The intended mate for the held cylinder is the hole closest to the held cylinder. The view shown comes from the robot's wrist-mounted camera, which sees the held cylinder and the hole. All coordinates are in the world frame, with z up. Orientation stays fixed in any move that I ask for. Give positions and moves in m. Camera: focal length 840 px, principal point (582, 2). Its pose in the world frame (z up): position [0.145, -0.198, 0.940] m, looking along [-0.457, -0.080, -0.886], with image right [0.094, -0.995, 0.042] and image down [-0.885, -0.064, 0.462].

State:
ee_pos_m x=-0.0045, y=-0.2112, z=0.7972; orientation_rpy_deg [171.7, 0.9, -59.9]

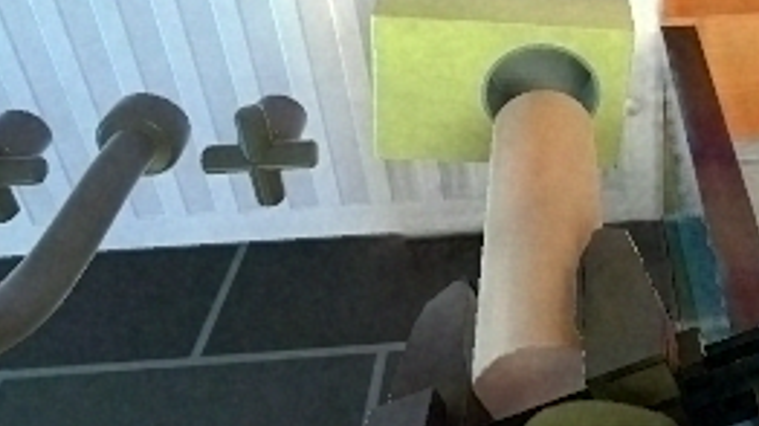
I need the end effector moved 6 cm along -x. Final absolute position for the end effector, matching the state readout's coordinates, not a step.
x=-0.0645, y=-0.2112, z=0.7972
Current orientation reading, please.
[171.7, 0.9, -59.9]
